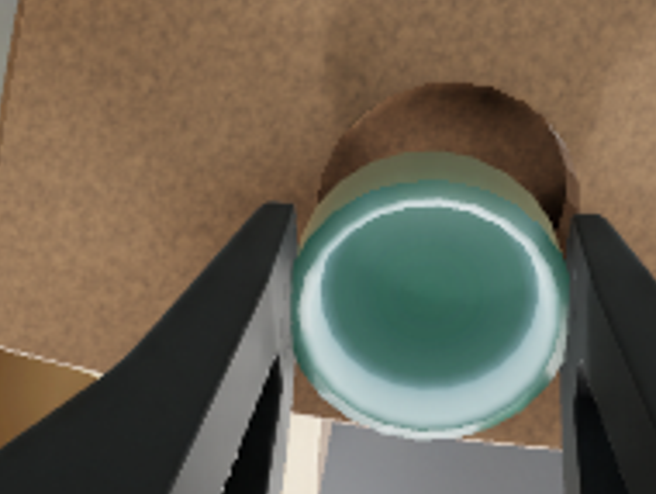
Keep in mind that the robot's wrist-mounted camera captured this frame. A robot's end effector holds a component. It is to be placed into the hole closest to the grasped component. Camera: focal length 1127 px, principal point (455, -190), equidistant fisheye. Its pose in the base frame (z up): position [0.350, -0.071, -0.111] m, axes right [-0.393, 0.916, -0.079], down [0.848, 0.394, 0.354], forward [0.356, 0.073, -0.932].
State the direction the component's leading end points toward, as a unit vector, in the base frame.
[0.41, 0.06, -0.91]

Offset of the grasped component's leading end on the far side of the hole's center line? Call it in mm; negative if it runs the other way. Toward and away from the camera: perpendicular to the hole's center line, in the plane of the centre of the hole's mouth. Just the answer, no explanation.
3

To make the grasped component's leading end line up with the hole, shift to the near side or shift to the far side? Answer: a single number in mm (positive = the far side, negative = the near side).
-3

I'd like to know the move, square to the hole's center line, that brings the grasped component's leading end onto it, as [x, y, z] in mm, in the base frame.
[-4.9, 1.2, -2.4]

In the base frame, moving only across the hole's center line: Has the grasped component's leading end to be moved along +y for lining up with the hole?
yes

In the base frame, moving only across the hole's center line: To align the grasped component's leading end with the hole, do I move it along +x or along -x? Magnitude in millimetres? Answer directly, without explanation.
5 mm -x
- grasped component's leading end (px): (429, 276)
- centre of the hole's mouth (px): (450, 210)
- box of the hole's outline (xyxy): [316, 82, 579, 330]
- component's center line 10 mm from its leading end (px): (429, 312)
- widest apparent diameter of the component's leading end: 266 px
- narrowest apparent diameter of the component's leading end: 240 px
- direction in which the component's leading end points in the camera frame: [-0.03, 0.05, 1.00]
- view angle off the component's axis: 21°
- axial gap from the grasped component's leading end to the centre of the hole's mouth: 9 mm
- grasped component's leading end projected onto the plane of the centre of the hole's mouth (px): (421, 249)
